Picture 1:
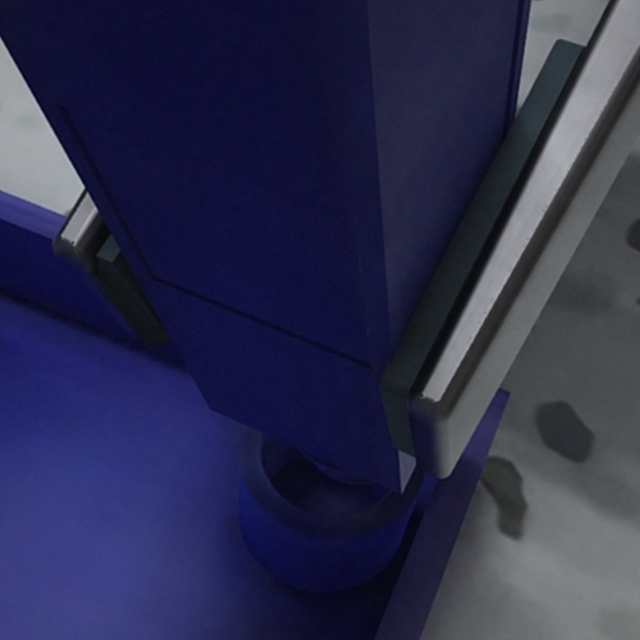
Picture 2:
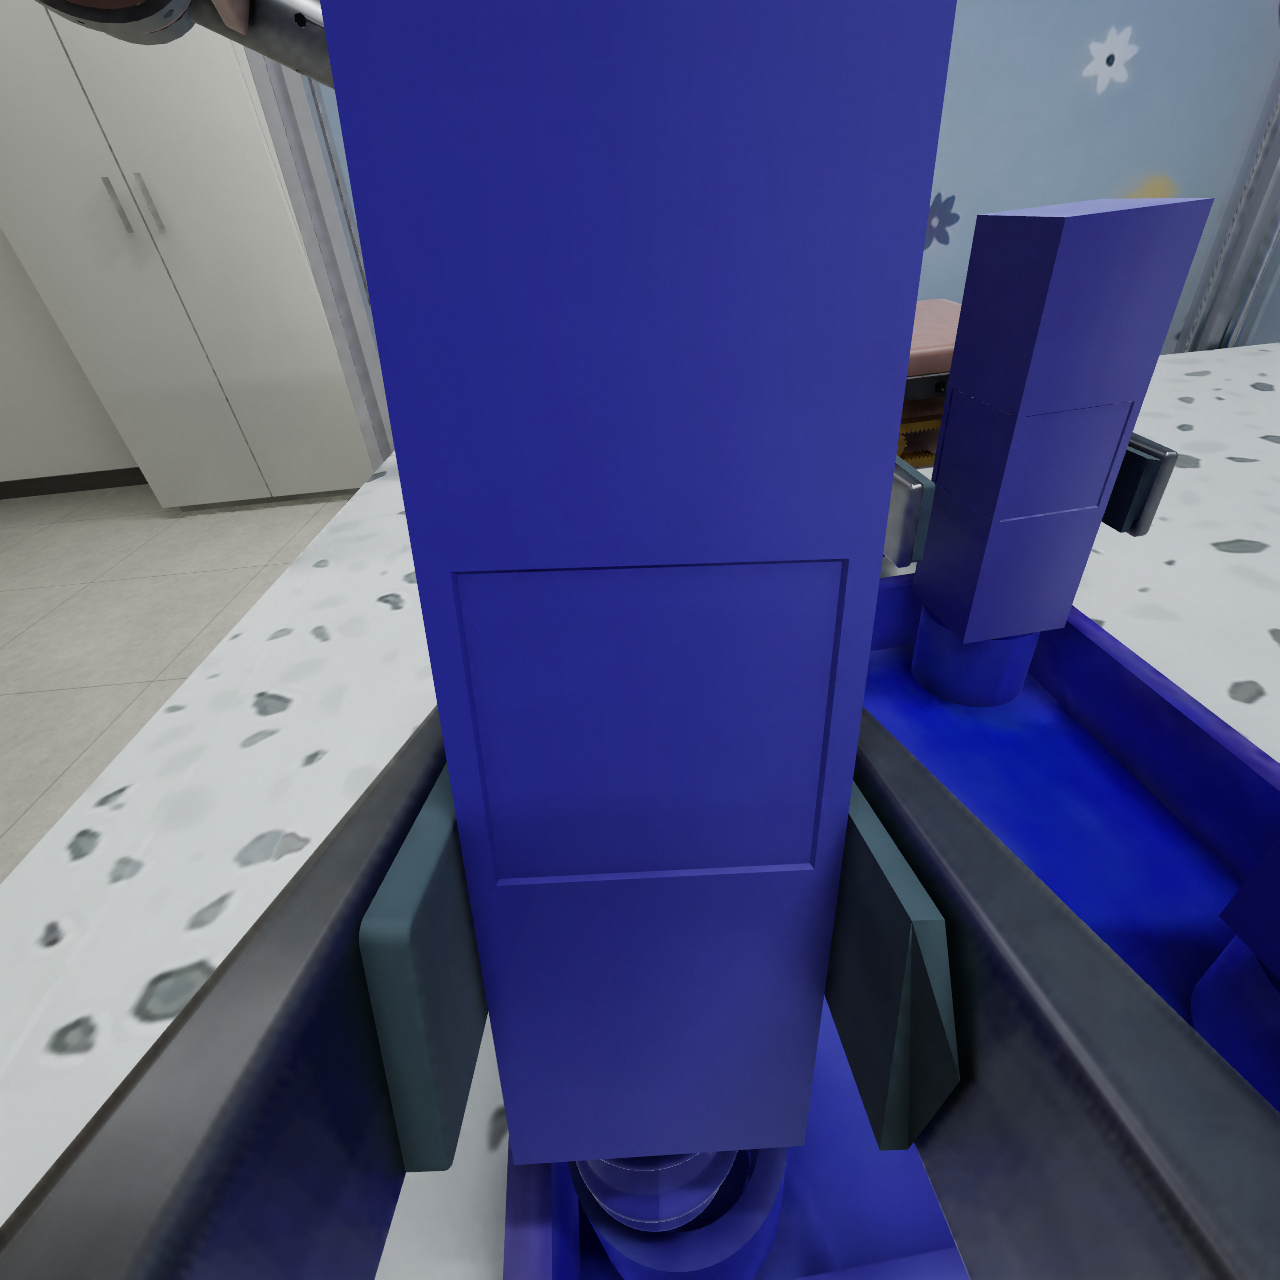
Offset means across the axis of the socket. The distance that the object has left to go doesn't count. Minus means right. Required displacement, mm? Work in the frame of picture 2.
-3.7 mm
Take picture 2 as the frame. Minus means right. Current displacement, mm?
3.7 mm
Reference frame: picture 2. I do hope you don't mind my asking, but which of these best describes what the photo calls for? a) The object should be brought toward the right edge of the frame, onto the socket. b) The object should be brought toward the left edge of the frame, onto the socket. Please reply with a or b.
a
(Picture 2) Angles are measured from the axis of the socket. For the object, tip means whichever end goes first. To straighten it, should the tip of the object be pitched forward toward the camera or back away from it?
The tip should be pitched back away from the camera.
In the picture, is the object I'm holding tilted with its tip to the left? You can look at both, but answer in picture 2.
Yes
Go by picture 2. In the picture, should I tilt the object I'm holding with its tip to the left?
No
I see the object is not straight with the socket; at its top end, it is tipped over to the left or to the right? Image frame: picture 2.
It is tipped to the right.
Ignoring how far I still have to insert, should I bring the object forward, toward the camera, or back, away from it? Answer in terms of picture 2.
I should bring it back.
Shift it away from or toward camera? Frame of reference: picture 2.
Away
